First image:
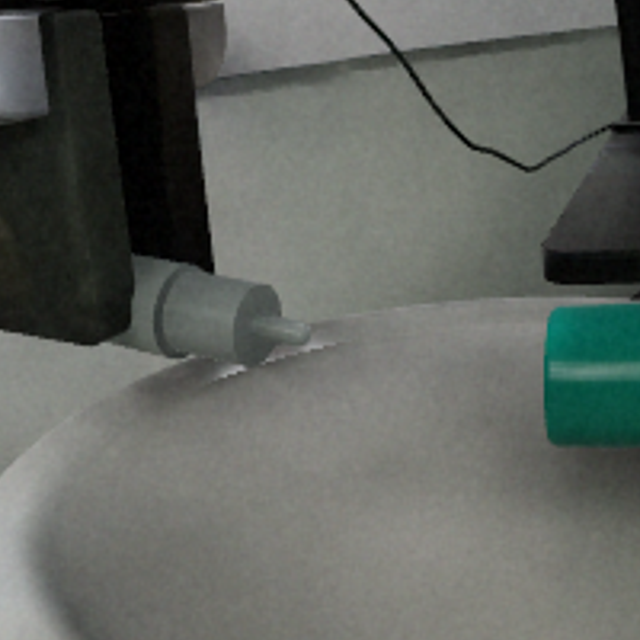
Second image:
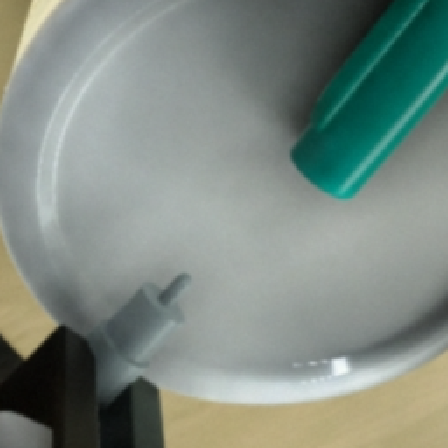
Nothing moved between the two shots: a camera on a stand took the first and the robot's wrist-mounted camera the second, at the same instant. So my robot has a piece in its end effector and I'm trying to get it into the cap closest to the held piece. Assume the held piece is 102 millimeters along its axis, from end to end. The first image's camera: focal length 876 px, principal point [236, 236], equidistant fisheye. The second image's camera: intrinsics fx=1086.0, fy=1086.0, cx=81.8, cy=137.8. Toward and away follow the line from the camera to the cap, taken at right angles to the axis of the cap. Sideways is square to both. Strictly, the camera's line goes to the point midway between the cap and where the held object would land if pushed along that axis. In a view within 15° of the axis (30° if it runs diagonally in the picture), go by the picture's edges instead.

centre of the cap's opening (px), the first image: [553, 376]
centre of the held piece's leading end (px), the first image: [309, 336]
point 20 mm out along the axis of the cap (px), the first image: [344, 376]
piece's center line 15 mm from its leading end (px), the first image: [197, 313]
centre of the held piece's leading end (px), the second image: [189, 275]
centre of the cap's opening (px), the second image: [320, 174]
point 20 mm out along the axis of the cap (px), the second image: [248, 262]
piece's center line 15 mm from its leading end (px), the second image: [131, 336]
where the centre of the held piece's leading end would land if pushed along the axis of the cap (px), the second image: [283, 157]
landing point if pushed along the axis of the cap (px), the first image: [562, 333]
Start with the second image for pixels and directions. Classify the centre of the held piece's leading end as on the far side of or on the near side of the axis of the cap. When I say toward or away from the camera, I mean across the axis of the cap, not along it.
near side
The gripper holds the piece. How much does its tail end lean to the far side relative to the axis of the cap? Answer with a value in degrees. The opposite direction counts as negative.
-10.6
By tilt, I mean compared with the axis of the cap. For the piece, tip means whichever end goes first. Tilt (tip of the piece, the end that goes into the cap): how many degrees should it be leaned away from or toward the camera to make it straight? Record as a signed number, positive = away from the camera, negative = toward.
-10.6°
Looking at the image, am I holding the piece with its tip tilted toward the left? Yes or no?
No
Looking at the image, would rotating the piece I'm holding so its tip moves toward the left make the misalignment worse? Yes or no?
No
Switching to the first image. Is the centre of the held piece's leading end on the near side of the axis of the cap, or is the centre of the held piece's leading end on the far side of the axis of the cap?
far side
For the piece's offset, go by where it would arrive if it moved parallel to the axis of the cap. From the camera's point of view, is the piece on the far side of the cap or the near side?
The far side
